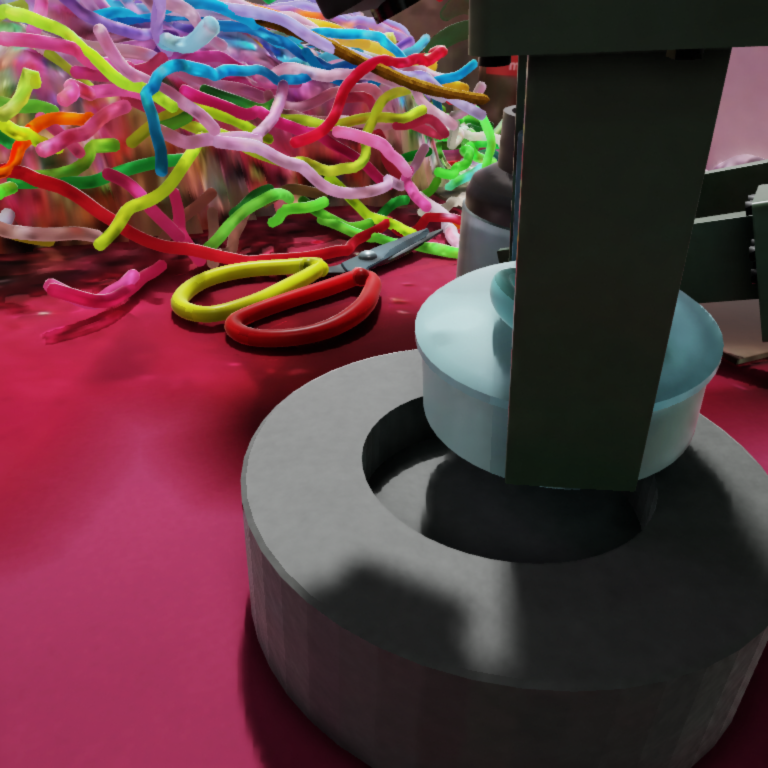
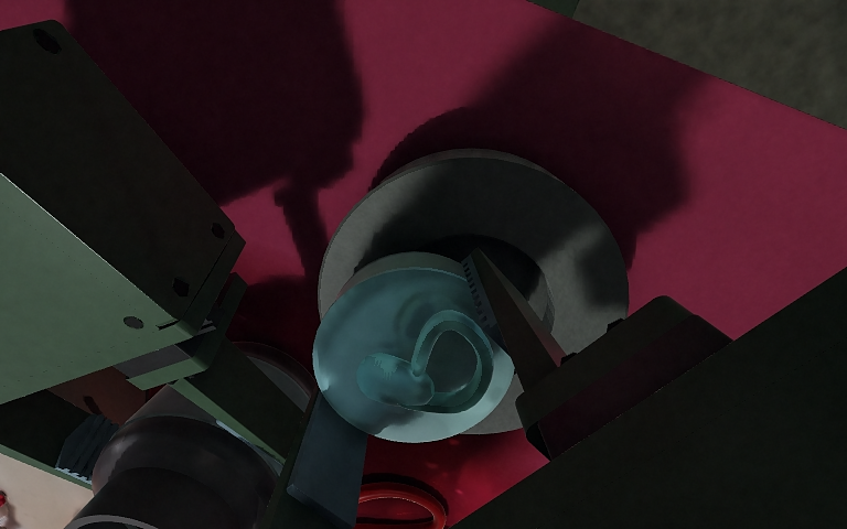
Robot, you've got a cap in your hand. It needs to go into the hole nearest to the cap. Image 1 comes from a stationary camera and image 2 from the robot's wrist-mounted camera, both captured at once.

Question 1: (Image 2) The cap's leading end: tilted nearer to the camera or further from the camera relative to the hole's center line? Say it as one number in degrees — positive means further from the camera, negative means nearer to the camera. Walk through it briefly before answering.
If it were straight, the cap would be seen about 31° from end-on
It's seen about 30° from end-on
Its tail end leans 31 - 30 = 1° nearer to the camera, so its leading end points further from the camera
So: +1

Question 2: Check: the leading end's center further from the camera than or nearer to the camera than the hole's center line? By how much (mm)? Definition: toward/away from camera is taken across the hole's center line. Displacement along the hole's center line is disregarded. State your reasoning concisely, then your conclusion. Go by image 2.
Image 2: leading end at (414, 330), hole at (467, 315)
Image 1: leading end at (554, 402), hole at (506, 459)
Let g be the gap along the axis, d the offset away from image 2's camera, and s the offset to the right in image 2
s ≈ -19.4 mm
In image 2 it looks 5.7 mm out along the axis: 0.48 g + 0.87 d + 0.11 s = 5.7
In image 1 it looks 15.8 mm out along the axis: 0.82 g + 0.39 d - 0.42 s = 15.8
Solving: g = 6.8 mm, d = 5.2 mm
So: further, 5.2 mm

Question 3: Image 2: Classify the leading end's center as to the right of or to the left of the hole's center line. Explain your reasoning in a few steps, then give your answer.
Leading end at (414, 330), hole at (467, 315)
Gap along the axis ≈ 6.9 mm
Pushed straight in, it lands at (416, 321)
Its miss has a component of 49.3 px to the left
Scale that way ≈ 2.54 px/mm
Offset = 49.3 / 2.54 = 19.4 mm
So: left

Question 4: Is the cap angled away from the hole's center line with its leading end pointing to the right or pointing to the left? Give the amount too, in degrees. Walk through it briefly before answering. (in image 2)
Leading end at (414, 330)
30 mm back along its center line: (414, 378)
If it were straight, that would be at (403, 379)
The difference has a component of 11.4 px to the right
At about 3.2 px/mm, that's 11.4 / 3.2 = 3.6 mm
Its tail end leans asin(3.6 / 30) = 7° that way, so its leading end points to the left
So: left, 7 degrees
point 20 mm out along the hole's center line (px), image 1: (517, 384)
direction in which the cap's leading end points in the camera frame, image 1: [0.05, 0.83, 0.56]
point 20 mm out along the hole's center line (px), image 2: (467, 343)
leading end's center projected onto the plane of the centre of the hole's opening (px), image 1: (549, 425)
